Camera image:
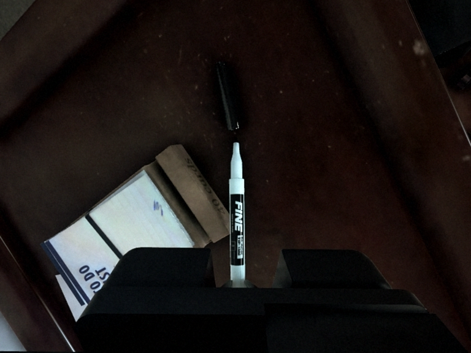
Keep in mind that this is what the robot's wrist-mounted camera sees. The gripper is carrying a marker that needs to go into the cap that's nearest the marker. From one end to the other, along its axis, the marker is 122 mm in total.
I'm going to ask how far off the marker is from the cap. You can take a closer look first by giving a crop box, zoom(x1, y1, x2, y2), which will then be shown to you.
zoom(190, 80, 290, 180)
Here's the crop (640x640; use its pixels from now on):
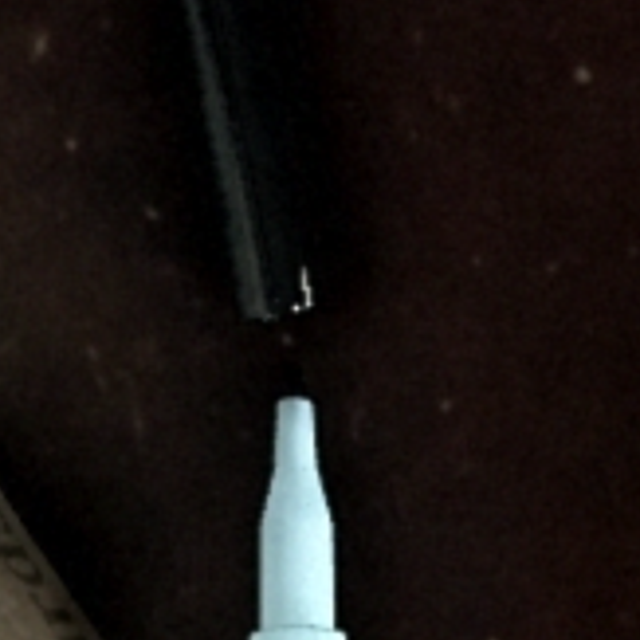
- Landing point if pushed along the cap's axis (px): [285, 317]
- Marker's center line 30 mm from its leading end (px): [297, 607]
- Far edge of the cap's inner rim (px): [284, 317]
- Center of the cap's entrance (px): [284, 315]
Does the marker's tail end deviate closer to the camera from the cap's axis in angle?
Yes
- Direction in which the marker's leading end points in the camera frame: [-0.01, -0.99, 0.17]
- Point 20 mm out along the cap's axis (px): [319, 485]
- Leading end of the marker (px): [294, 360]
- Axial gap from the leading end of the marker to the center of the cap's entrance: 5.2 mm
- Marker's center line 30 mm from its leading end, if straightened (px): [344, 602]
